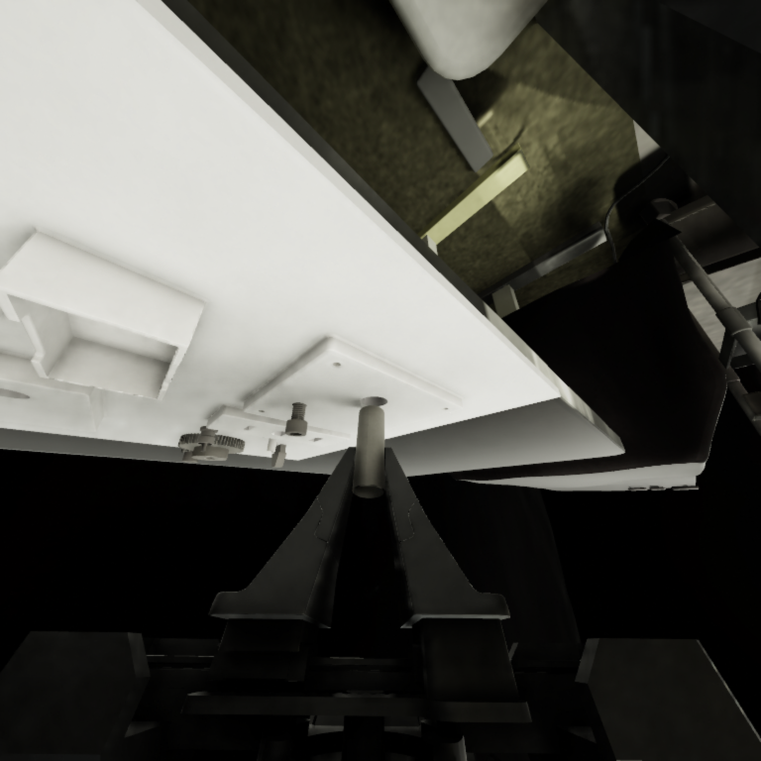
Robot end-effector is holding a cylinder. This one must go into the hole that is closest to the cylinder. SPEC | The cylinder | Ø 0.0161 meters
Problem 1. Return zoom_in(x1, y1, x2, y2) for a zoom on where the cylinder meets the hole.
zoom_in(300, 370, 450, 520)
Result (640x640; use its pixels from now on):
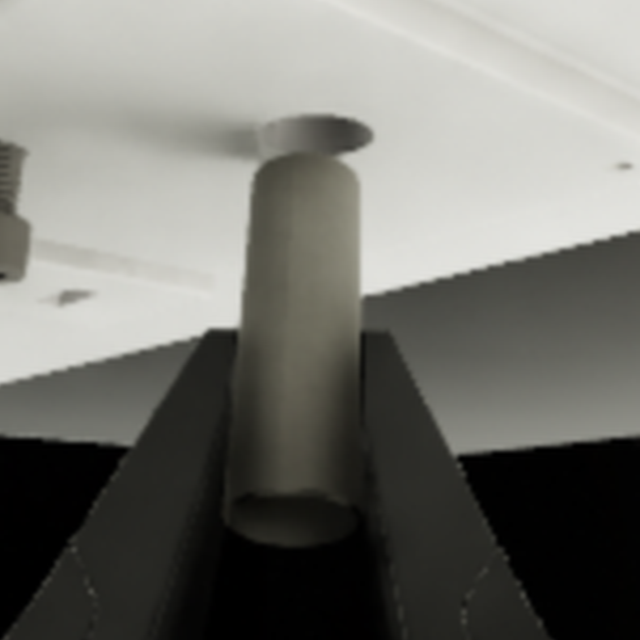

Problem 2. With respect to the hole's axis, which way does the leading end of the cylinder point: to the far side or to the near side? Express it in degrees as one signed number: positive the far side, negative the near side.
19

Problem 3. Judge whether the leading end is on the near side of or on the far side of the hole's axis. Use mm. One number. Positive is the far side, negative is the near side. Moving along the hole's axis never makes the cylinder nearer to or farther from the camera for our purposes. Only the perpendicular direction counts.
1.6

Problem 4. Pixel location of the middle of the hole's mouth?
(315, 137)

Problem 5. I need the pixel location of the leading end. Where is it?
(306, 184)

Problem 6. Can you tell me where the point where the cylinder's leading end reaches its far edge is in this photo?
(305, 216)

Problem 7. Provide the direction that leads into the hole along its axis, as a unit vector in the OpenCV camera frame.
[-0.01, -0.90, 0.44]

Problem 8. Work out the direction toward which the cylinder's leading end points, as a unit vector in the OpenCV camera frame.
[0.01, -0.70, 0.71]

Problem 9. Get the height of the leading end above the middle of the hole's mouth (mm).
6.9

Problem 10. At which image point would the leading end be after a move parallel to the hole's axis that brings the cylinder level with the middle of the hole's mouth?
(306, 140)

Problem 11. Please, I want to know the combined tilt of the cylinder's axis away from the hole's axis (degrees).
19
